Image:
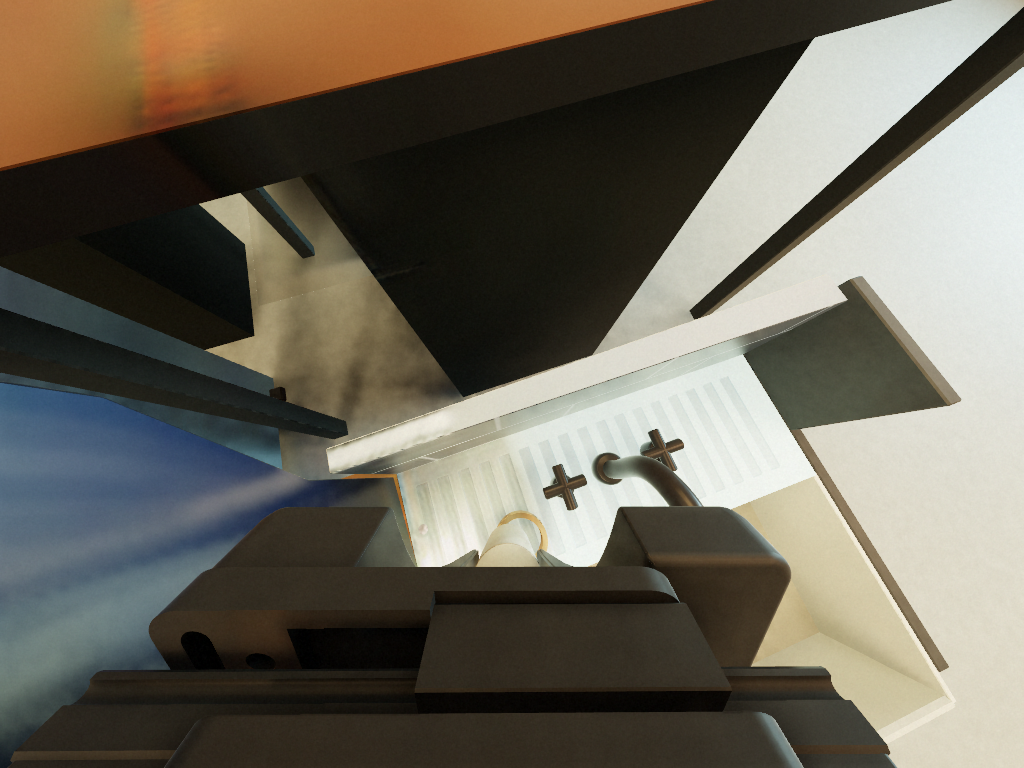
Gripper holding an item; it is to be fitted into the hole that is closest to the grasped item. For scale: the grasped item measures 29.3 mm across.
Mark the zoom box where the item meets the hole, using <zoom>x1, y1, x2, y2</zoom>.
<zoom>450, 510, 580, 640</zoom>
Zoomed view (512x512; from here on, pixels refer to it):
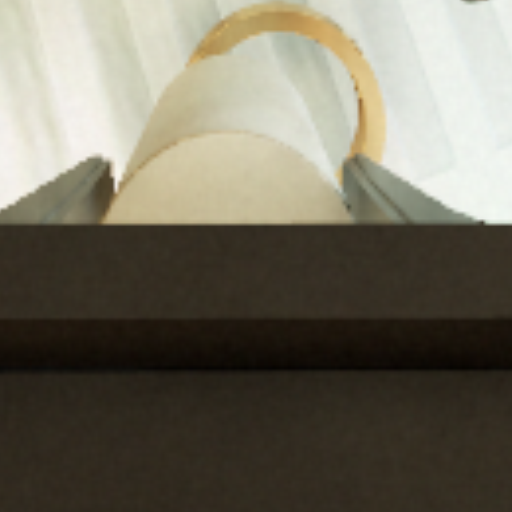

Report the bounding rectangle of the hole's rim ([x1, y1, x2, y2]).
[196, 32, 365, 220]

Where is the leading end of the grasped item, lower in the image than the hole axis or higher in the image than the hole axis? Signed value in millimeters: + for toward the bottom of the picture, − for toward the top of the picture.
-1

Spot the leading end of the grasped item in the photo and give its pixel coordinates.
(229, 146)

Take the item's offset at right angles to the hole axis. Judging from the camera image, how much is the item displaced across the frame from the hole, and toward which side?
10 mm toward the left

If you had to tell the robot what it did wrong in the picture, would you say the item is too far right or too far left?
I'd say it's too far left.

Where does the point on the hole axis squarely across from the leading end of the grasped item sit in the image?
(285, 150)

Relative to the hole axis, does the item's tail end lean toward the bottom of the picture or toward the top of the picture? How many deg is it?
3 degrees up

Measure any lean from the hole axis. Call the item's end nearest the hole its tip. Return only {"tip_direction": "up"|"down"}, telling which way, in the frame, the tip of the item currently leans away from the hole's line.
{"tip_direction": "down"}

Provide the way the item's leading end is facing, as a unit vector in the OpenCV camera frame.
[-0.01, 0.35, 0.94]

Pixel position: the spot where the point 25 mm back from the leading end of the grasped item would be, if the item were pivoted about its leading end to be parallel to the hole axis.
(229, 184)

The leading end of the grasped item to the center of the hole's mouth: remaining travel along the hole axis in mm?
Can't tell exactly when looking along the axis: roughly 0 to 24 mm. A look from the side would settle it.

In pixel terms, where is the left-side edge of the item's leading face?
(145, 146)

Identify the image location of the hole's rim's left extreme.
(194, 125)

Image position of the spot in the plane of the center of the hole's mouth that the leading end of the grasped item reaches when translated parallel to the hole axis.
(229, 121)

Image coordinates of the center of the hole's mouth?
(280, 124)

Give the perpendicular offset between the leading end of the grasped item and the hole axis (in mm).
10
